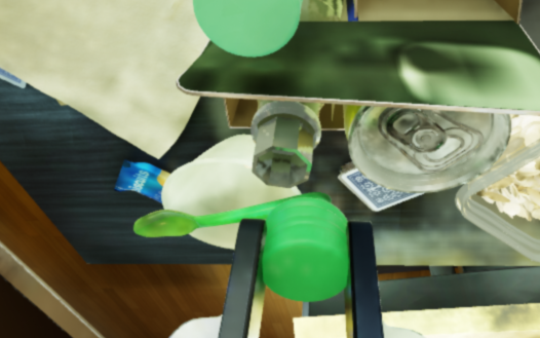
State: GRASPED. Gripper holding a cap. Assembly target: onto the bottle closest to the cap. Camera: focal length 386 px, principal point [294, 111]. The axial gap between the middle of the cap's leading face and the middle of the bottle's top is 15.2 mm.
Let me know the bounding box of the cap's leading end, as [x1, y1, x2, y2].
[266, 194, 347, 252]
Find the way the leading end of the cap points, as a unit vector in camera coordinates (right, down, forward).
[0.06, -0.50, 0.86]
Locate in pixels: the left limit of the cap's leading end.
[266, 221]
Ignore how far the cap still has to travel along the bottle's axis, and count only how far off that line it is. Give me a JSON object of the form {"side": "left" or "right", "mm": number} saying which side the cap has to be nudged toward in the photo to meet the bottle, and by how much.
{"side": "left", "mm": 9.7}
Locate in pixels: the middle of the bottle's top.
[281, 168]
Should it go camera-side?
Yes.
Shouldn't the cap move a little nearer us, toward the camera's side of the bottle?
Yes
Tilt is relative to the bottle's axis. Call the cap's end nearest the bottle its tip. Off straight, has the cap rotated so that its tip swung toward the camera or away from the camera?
Away from the camera
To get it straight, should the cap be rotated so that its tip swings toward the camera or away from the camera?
Toward the camera
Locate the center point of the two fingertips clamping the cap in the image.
[306, 239]
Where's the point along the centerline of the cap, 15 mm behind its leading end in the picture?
[305, 265]
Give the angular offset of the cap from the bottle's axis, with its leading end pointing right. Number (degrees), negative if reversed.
0
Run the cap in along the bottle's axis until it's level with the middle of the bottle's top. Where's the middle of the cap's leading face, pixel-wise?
[308, 186]
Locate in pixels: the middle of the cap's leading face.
[306, 224]
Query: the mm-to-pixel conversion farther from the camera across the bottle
2.1
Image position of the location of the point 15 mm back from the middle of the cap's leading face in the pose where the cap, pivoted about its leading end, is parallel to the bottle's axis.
[304, 270]
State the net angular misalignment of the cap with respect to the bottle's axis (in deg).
9°
